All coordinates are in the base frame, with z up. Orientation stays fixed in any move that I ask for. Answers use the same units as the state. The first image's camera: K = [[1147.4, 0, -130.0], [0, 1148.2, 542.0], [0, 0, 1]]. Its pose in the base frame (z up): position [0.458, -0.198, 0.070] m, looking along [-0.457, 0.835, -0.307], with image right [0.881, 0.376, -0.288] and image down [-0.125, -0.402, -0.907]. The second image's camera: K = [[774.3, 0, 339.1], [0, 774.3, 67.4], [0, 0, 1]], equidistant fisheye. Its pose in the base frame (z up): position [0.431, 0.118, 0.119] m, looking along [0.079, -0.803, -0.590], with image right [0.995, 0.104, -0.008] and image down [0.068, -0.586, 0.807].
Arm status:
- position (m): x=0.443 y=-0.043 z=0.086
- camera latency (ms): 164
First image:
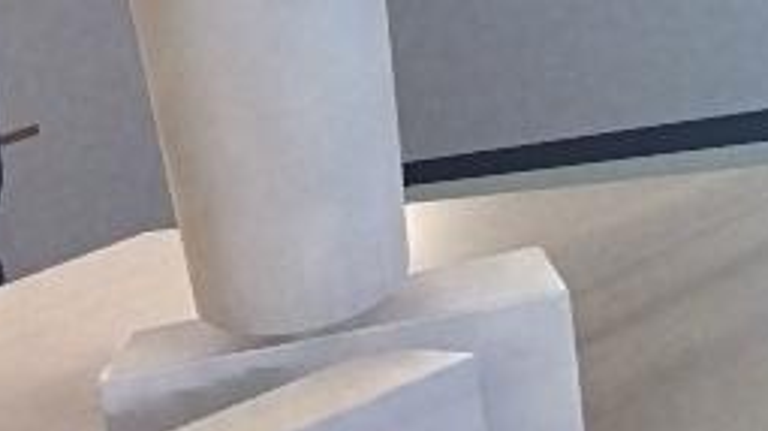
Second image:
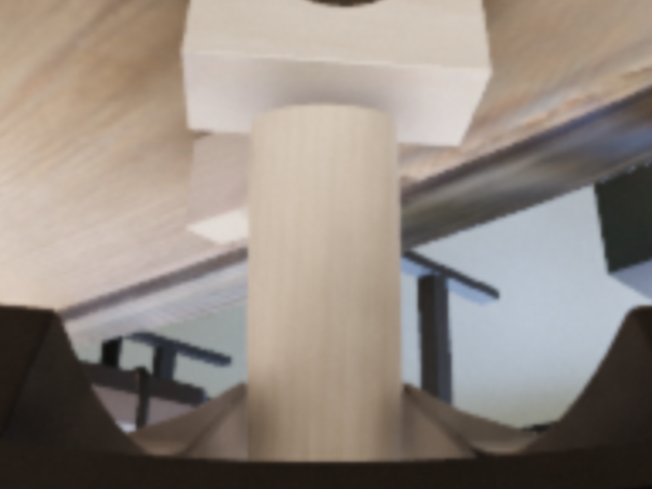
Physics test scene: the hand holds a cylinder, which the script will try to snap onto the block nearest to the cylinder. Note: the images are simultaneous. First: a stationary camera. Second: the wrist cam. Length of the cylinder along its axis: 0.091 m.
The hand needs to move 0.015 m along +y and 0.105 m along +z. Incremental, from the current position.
x=0.000 y=0.015 z=0.105
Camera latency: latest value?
164 ms
